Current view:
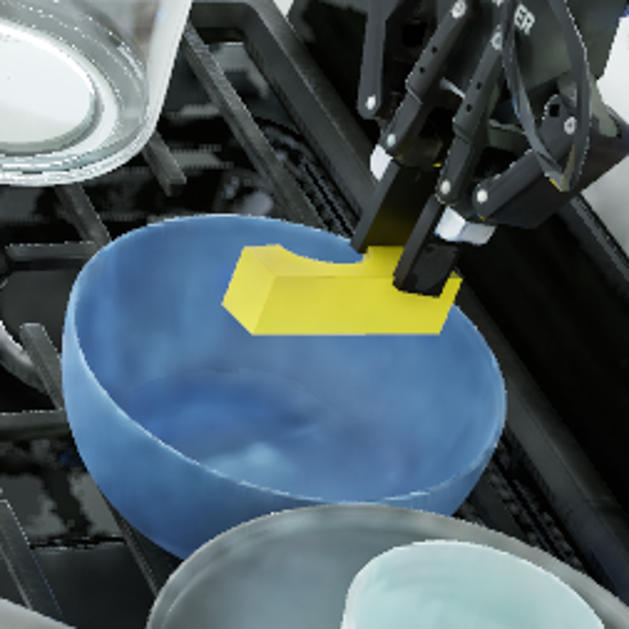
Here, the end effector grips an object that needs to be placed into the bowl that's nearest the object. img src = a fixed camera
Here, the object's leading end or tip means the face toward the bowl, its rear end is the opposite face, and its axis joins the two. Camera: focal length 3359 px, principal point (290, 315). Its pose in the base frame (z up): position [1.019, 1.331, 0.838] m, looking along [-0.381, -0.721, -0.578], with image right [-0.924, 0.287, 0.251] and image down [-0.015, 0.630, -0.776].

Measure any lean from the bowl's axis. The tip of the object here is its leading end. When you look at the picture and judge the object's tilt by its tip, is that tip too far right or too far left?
The tip is too far left.

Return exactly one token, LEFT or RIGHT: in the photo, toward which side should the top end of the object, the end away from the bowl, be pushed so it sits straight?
LEFT

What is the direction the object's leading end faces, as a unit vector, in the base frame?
[0.14, 0.15, -0.98]

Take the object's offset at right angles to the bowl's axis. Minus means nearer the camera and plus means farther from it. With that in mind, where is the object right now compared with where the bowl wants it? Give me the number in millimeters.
+9 mm

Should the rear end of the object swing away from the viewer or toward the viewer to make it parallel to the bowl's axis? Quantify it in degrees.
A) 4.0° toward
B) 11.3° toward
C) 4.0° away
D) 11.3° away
B

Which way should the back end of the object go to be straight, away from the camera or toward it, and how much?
Toward the camera, 11.3 degrees.

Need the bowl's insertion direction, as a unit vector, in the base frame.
[0.00, 0.00, -1.00]

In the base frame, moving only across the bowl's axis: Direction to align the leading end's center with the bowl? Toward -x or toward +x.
+x

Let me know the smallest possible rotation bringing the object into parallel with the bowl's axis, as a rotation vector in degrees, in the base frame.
[-9, 8, 0]
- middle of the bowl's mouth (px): (289, 352)
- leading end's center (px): (330, 318)
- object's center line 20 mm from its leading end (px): (348, 272)
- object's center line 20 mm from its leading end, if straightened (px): (344, 276)
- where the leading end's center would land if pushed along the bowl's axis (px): (320, 348)
